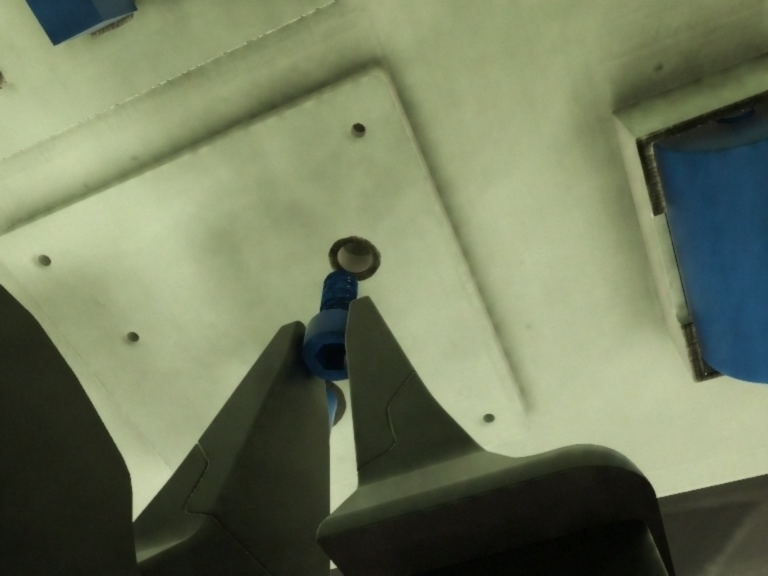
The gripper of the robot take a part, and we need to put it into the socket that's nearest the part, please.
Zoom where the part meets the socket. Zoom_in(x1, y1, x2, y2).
zoom_in(270, 190, 440, 360)
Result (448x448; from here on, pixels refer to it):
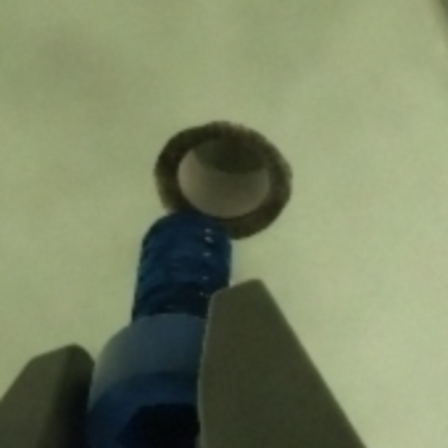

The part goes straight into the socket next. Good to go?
No. Tilt the part's back end 4.4° to the left, pivoting on its leading end. Shift the part 1.8 mm to the right. Then guide it straight in.
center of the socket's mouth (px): (223, 181)
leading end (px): (187, 247)
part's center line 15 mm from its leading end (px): (177, 343)
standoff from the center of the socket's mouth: 13.0 mm
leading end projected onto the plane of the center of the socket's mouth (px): (204, 178)
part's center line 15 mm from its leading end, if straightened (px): (163, 341)
